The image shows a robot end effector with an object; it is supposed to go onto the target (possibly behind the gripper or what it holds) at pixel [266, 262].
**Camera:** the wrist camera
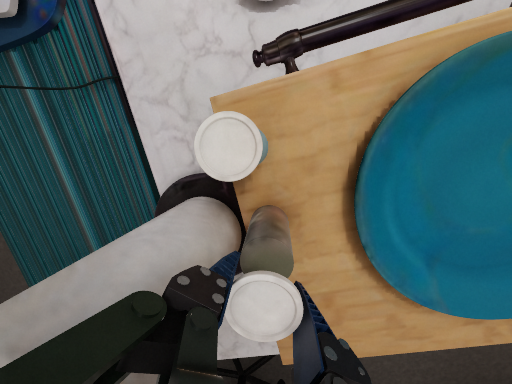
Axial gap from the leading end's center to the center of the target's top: 35.0 mm
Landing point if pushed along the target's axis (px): [266, 267]
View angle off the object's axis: 41 deg
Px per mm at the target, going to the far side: 1.3

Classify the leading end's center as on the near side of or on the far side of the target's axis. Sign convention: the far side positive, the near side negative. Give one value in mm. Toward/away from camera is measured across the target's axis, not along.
3.6

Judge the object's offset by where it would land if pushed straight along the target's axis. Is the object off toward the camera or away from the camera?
away from the camera
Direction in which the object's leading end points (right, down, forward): [0.09, -0.22, 0.97]
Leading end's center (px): [263, 303]
